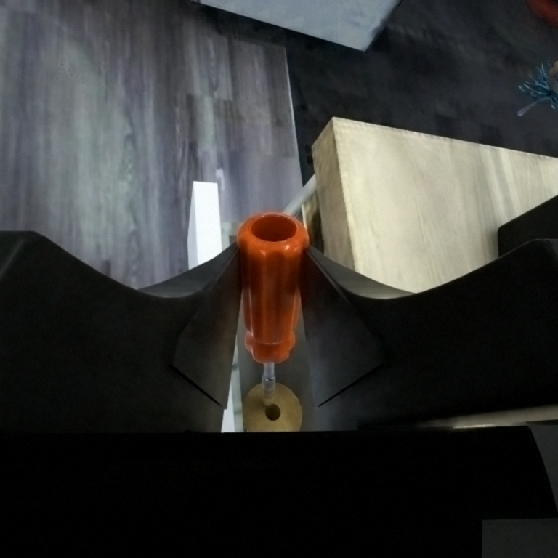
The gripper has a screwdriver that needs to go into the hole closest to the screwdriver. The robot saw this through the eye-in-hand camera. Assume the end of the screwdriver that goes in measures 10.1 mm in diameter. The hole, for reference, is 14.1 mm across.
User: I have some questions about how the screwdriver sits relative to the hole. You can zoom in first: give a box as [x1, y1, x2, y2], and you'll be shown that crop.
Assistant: [220, 350, 320, 450]
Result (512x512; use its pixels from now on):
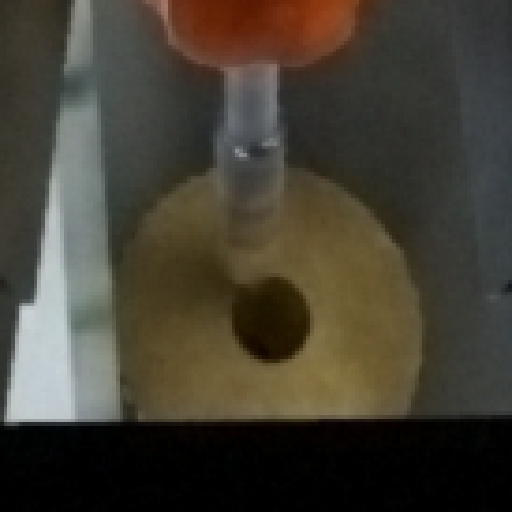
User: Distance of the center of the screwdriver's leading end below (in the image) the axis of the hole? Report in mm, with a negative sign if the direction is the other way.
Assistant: -4.3
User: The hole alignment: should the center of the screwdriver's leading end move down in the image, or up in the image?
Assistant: down
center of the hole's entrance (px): (270, 317)
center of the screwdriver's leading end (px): (246, 284)
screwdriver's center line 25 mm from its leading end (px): (247, 226)
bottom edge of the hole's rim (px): (270, 361)
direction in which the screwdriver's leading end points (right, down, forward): [-0.04, 0.70, 0.72]
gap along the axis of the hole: 1.9 mm
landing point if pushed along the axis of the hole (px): (244, 288)
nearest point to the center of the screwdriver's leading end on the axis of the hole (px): (273, 313)
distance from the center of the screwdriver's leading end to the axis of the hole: 6.5 mm
